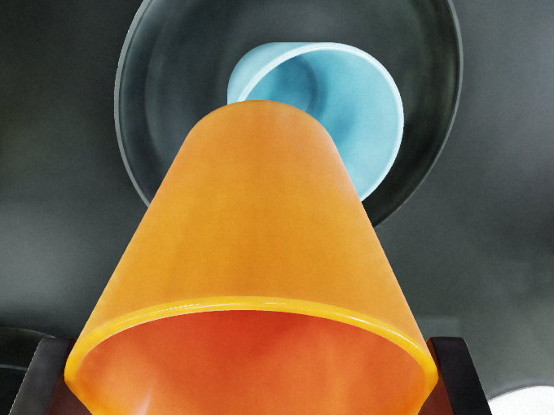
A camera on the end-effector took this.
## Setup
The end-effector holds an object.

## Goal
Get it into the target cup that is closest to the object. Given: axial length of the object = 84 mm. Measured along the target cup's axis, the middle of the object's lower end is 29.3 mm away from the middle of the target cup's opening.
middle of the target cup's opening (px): [318, 143]
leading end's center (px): [259, 169]
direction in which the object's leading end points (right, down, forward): [0.01, -0.73, 0.68]
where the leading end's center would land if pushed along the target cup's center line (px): [245, 140]

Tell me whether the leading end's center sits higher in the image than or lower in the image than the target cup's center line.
higher

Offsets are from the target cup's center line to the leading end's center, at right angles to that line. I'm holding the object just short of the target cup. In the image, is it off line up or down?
up

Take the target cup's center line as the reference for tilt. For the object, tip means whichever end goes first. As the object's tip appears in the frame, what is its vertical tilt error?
Tip tilted up

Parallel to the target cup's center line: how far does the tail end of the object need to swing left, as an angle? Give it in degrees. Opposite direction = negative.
-12
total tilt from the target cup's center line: 18 degrees
